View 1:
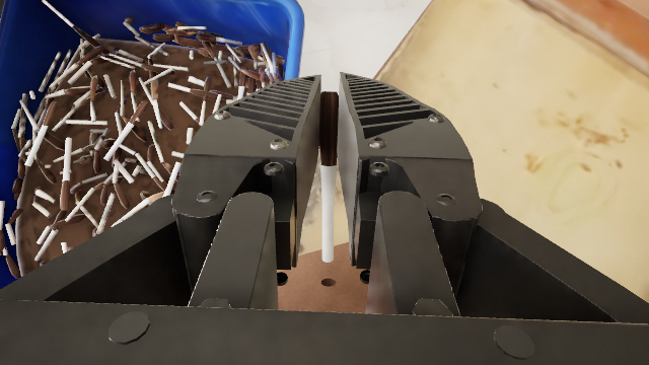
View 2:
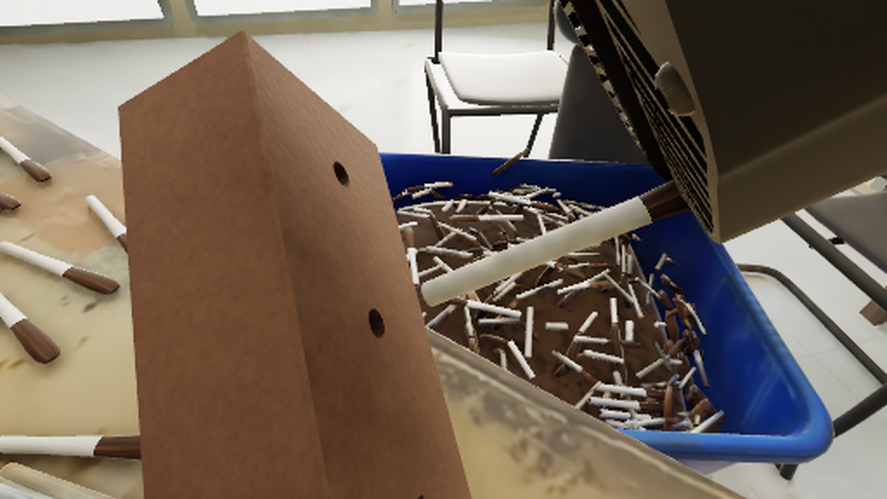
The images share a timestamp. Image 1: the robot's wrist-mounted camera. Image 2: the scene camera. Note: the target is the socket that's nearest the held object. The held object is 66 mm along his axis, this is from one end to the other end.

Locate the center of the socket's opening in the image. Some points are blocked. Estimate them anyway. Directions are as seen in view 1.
x=328, y=282
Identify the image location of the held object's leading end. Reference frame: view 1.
x=327, y=259
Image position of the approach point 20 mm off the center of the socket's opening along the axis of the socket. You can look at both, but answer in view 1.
x=328, y=239
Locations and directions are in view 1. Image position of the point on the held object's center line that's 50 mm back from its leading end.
x=328, y=137
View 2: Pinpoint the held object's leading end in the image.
x=427, y=295
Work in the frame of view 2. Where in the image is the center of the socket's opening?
x=376, y=323
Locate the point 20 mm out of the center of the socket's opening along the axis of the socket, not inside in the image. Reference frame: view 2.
x=469, y=290
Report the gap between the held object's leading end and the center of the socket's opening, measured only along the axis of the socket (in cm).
1.23 cm
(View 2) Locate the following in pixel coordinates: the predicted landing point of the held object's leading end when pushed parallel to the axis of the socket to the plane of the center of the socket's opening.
x=370, y=315
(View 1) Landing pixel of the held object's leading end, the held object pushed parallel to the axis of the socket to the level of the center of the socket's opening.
x=327, y=285
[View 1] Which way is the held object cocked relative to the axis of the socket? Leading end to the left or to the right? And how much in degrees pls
0°
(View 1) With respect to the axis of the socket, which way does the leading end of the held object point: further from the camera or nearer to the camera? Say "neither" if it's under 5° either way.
neither
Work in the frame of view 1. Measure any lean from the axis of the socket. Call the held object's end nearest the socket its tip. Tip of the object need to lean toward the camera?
Yes
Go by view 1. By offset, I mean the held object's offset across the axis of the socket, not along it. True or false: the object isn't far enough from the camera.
True
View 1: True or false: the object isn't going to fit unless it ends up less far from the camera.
False
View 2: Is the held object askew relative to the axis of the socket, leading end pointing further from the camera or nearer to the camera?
further
